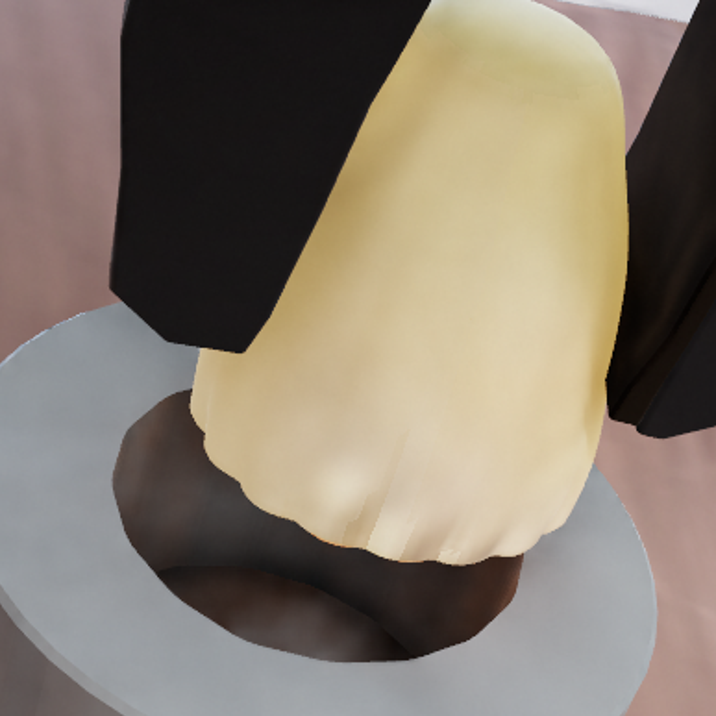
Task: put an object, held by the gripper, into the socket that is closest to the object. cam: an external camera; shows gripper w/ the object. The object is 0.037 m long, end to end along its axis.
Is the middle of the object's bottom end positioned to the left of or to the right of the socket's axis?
Right
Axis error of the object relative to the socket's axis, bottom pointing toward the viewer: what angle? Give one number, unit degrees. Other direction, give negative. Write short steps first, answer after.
If it were straight, the object would be seen about 52° from end-on
It's seen about 58° from end-on
Its back end leans 58 - 52 = 6° away from the viewer, so its bottom points toward the viewer
Answer: 6
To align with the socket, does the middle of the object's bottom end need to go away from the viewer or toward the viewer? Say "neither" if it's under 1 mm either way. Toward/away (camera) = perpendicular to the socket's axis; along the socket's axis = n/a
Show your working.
Bottom at (382, 453), socket at (324, 515)
Gap along the axis ≈ 4.1 mm
Pushed straight in, it lands at (368, 491)
Its miss has a component of 37.7 px away from the viewer
Scale that way ≈ 7.95 px/mm
Offset = 37.7 / 7.95 = 4.7 mm
Answer: Toward
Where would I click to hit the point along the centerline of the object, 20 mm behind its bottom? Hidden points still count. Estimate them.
(457, 234)
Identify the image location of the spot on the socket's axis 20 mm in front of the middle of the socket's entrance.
(393, 314)
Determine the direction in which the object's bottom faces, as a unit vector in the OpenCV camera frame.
[-0.32, 0.73, 0.60]
